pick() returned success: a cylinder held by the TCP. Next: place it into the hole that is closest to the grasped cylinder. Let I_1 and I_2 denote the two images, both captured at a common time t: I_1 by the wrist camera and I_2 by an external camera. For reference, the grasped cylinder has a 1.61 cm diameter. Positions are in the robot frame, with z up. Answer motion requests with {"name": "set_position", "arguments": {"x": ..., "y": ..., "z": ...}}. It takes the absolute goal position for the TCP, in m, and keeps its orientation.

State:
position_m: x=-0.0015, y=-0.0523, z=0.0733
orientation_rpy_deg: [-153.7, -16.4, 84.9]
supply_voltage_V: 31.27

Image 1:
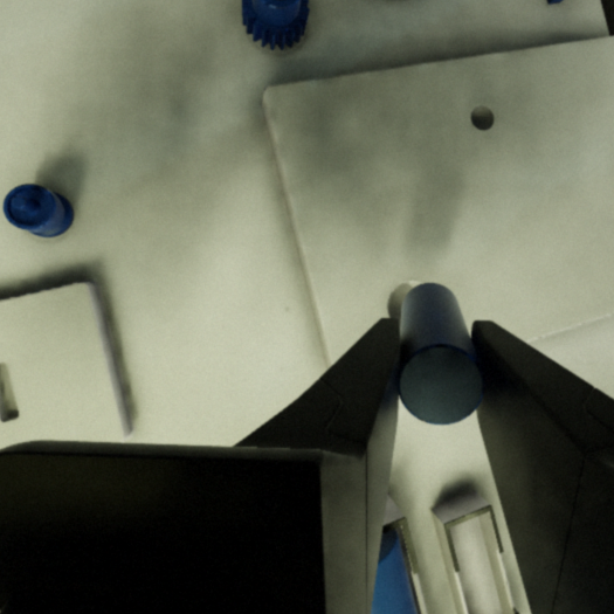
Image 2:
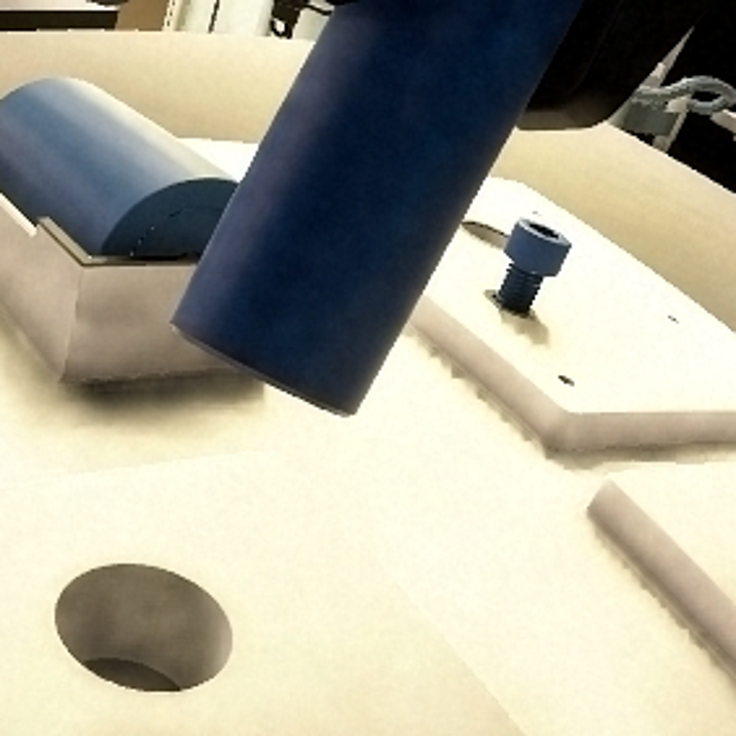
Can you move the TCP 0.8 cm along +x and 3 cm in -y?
{"name": "set_position", "arguments": {"x": 0.0065, "y": -0.0823, "z": 0.0733}}
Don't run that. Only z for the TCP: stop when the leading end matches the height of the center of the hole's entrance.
{"name": "set_position", "arguments": {"x": -0.0015, "y": -0.0523, "z": 0.0463}}
